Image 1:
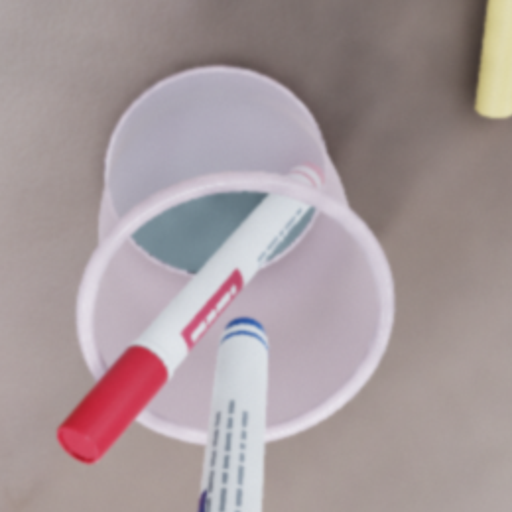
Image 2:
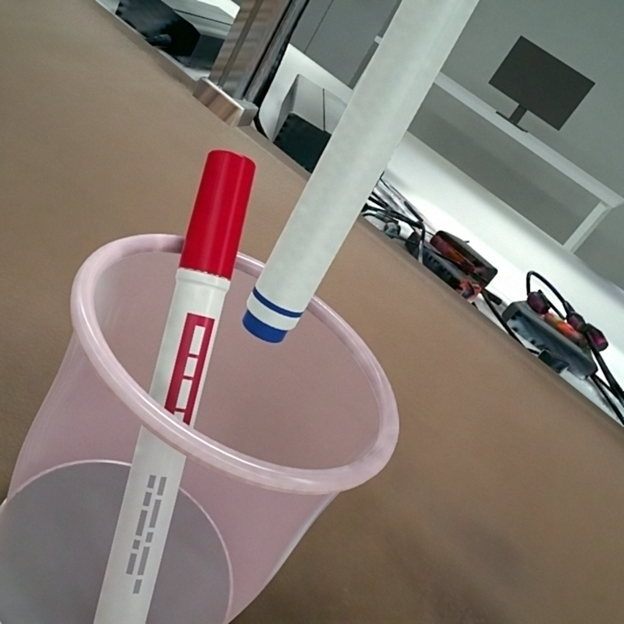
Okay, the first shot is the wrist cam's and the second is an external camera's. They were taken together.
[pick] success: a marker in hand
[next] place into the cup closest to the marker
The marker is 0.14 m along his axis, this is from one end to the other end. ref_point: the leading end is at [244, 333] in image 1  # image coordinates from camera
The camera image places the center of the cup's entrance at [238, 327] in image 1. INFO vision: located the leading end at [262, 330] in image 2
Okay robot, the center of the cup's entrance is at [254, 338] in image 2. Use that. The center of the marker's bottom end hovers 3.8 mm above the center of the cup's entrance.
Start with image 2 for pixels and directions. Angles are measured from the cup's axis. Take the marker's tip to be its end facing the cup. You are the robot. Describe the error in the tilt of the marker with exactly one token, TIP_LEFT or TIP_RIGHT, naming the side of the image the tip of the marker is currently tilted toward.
TIP_RIGHT

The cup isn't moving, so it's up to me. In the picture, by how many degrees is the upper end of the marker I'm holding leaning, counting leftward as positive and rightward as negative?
4°

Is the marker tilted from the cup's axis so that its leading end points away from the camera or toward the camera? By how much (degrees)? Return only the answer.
Toward, 8 degrees

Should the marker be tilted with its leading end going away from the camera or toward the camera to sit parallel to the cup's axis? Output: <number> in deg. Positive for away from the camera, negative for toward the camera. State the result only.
8
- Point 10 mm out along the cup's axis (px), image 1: [241, 347]
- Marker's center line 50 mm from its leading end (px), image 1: [234, 454]
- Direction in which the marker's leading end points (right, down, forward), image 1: [0.05, -0.63, 0.77]
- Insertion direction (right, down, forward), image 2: [-0.50, 0.75, 0.43]
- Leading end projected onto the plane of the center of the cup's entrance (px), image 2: [254, 341]
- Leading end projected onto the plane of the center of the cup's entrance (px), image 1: [243, 326]
